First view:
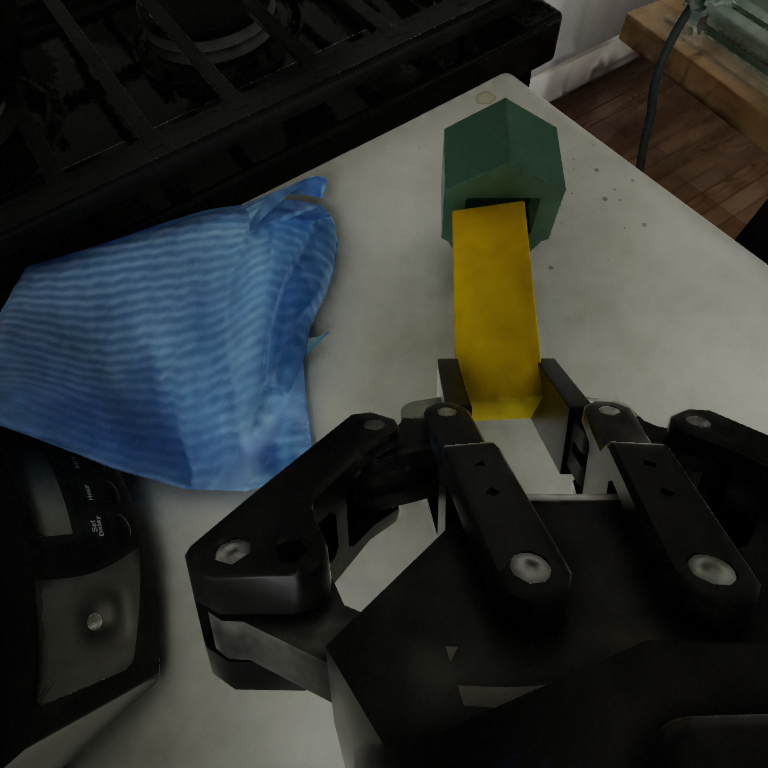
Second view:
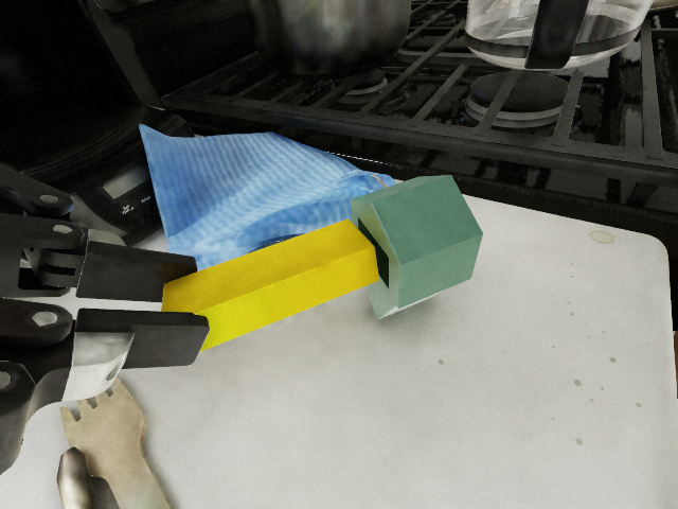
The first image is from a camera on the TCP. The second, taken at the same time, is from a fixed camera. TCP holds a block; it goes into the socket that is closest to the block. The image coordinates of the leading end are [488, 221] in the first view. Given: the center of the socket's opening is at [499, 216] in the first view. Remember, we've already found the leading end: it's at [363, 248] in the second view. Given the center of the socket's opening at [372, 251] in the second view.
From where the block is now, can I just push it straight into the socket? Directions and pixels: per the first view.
Not yet. Turn the block 11° clockwise, as seen from its back end. Move the block 4.3 mm right. Then slide it straight in.
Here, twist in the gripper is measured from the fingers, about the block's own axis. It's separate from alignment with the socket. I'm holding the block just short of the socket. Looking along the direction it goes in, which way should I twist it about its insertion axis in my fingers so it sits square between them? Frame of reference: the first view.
Clockwise
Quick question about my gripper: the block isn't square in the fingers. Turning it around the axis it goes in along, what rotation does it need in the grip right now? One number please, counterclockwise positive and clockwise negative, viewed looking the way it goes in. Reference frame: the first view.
-11°
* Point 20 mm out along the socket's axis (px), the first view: [502, 255]
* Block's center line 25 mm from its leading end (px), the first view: [491, 270]
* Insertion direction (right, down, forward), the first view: [0.05, -0.90, 0.44]
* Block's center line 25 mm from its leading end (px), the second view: [310, 267]
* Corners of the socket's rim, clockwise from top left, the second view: [357, 216], [388, 257], [388, 289], [360, 247]
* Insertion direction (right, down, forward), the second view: [0.92, -0.34, 0.20]
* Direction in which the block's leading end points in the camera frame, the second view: [0.92, -0.34, 0.20]
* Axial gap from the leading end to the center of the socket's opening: 2.3 mm
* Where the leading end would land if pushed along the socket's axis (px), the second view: [368, 246]
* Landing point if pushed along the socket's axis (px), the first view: [488, 217]
